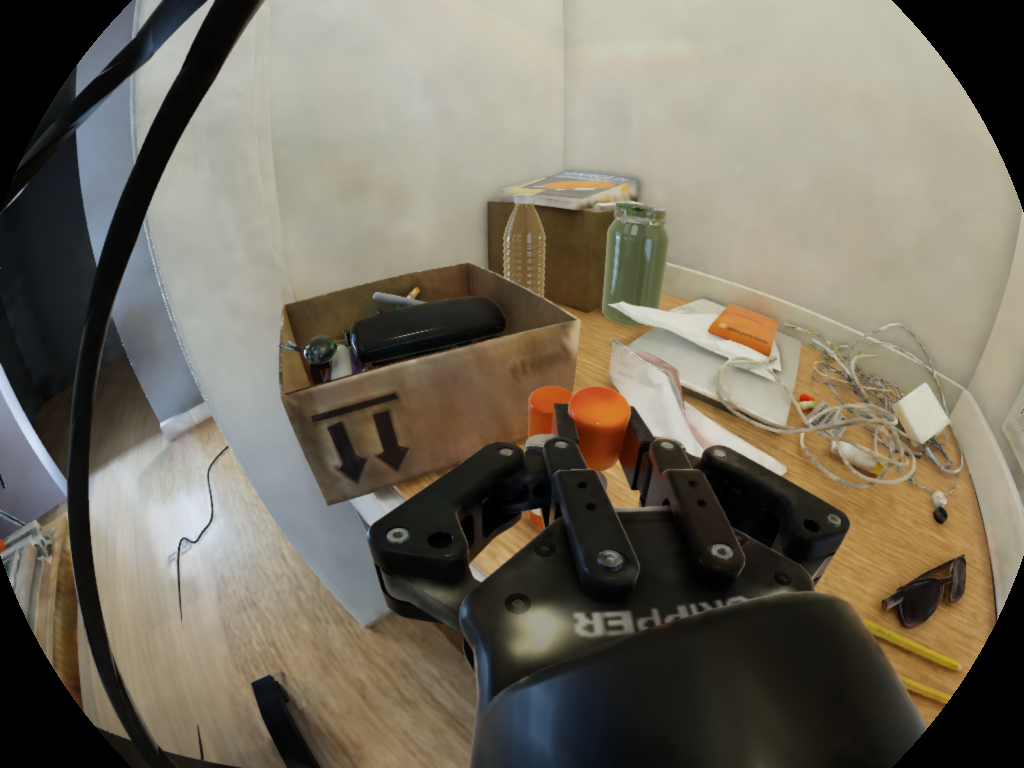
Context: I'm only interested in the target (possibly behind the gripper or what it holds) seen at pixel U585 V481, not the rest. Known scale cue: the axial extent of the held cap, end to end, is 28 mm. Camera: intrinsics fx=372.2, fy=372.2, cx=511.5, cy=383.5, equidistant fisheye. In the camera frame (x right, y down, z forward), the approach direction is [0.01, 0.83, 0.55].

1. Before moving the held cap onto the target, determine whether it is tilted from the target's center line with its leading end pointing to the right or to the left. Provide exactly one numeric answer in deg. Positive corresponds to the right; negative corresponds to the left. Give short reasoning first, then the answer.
Leading end at (591, 449)
20 mm back along its center line: (598, 418)
If it were straight, that would be at (597, 415)
The difference has a component of 1.5 px to the right
At about 2.33 px/mm, that's 1.5 / 2.33 = 0.6 mm
Its top leans asin(0.6 / 20) = 2° that way, so its leading end points to the left
Final answer: -2
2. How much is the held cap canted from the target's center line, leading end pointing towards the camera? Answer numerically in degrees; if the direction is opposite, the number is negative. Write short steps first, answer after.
If it were straight, the held cap would be seen about 47° from end-on
It's seen about 43° from end-on
Its top leans 47 - 43 = 4° nearer to the camera, so its leading end points further from the camera
Final answer: -4
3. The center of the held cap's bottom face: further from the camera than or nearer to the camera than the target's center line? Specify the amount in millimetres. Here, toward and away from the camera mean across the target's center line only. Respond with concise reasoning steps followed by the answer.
Leading end at (591, 449), target at (585, 481)
Gap along the axis ≈ 16.9 mm
Pushed straight on, it lands at (586, 474)
Its miss has a component of 7.1 px further from the camera
Scale that way ≈ 1.5 px/mm
Offset = 7.1 / 1.5 = 4.7 mm
Final answer: 4.7 mm further
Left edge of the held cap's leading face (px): (563, 444)
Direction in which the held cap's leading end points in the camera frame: [0.00, 0.79, 0.62]
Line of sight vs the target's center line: 42°
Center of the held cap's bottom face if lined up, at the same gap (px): (590, 457)
